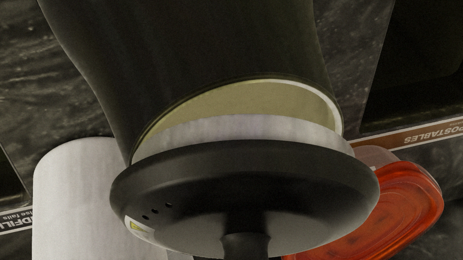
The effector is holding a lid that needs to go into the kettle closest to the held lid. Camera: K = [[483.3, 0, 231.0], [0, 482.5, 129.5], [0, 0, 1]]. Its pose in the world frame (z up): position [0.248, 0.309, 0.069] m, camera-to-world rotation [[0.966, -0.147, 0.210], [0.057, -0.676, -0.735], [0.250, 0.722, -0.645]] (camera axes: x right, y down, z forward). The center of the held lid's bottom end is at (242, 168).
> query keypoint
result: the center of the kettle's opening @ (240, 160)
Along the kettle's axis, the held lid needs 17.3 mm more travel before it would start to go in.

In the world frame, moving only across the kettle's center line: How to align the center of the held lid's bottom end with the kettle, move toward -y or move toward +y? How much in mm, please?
18 mm -y

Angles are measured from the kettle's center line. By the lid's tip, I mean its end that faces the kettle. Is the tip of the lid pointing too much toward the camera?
Yes

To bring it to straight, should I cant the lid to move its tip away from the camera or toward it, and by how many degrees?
Tip away from the camera, 10°

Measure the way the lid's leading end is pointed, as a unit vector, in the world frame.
[0.21, 0.24, -0.95]

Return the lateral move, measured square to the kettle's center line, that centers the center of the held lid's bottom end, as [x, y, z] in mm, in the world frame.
[5.3, -18.5, 0.0]

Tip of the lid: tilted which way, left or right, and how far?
16° to the right

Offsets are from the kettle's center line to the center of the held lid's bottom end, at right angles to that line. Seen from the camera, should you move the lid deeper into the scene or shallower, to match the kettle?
Deeper

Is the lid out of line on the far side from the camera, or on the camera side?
On the camera side, 19 mm.
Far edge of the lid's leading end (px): (260, 205)
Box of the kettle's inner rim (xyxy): [138, 84, 338, 219]
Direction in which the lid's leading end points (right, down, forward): [-0.02, -0.88, 0.48]
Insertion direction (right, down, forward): [-0.25, -0.72, 0.64]
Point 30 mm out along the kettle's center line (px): (264, 230)
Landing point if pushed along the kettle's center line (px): (229, 129)
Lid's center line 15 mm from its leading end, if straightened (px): (256, 207)
